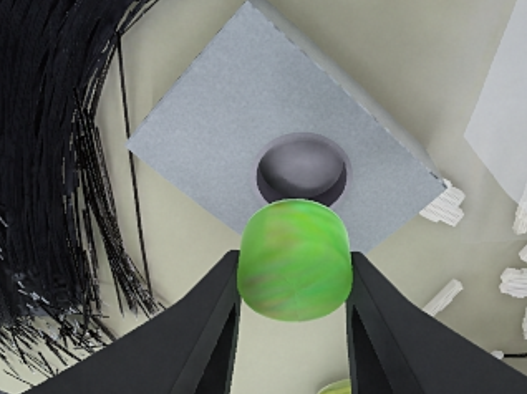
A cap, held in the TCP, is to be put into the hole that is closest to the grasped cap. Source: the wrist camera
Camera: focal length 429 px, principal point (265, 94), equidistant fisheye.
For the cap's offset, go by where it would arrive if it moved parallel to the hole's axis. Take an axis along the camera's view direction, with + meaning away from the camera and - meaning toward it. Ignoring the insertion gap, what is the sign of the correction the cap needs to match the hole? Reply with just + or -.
-
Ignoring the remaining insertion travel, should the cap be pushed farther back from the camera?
No.
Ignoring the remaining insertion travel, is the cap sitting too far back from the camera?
Yes.
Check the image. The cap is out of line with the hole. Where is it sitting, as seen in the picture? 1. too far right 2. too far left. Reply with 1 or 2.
2
